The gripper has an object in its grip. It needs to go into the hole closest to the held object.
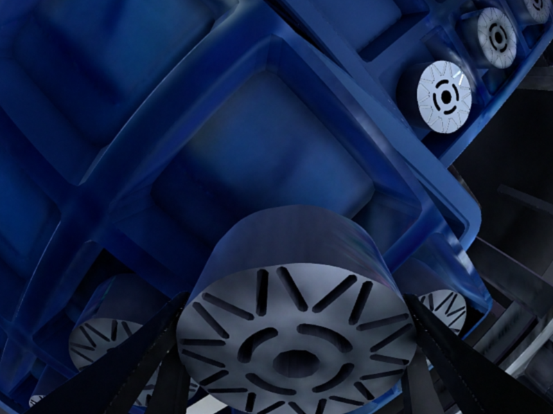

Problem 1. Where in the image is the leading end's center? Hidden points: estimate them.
(296, 289)

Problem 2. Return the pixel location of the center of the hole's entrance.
(276, 214)

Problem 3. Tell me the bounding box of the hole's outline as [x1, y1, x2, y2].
[101, 26, 426, 343]

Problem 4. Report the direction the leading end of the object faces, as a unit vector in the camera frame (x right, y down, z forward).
[0.00, -0.30, 0.95]

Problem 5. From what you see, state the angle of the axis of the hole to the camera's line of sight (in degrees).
23

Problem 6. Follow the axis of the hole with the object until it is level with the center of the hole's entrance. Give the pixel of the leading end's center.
(290, 273)

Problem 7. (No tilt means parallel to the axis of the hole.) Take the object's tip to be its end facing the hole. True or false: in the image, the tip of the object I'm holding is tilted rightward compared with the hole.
True

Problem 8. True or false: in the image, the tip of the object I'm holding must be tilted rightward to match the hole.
False

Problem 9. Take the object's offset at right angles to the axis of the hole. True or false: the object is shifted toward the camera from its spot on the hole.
False

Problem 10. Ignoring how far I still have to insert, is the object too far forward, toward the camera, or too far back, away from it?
It's too far back.
